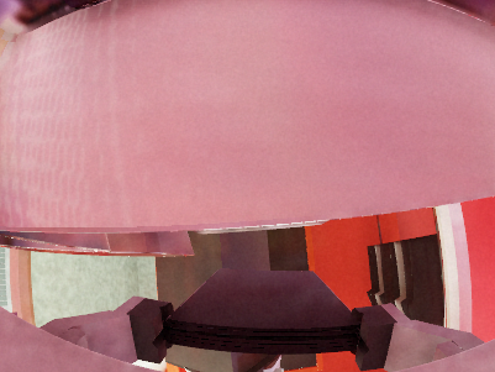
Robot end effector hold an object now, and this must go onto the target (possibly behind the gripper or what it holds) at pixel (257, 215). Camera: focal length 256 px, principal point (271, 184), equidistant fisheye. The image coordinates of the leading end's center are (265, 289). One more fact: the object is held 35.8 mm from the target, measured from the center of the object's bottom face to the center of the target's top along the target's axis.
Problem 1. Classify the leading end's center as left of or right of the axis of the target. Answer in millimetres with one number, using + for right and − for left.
0.6
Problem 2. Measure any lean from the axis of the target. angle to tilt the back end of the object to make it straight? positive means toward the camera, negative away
+8°
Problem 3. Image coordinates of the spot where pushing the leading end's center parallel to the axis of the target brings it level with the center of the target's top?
(259, 217)
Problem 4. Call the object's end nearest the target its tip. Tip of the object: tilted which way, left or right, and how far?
6° to the right
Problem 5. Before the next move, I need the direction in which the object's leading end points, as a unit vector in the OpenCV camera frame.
[0.03, -0.99, 0.14]
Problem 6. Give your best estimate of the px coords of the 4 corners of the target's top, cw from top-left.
(63, 180), (440, 149), (325, 224), (197, 234)
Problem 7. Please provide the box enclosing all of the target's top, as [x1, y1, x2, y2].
[63, 149, 440, 234]
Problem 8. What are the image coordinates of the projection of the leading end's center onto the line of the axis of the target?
(264, 290)
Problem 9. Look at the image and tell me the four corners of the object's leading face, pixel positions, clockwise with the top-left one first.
(158, 317), (218, 267), (317, 270), (367, 325)
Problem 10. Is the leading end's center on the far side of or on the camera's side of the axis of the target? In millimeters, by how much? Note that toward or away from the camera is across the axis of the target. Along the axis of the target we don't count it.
Can't tell exactly from this view: probably between 2.0 mm to the far side and 18.0 mm to the far side. A closer look or another angle would help.
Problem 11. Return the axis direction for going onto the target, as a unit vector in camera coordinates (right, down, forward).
[-0.09, -0.96, 0.28]
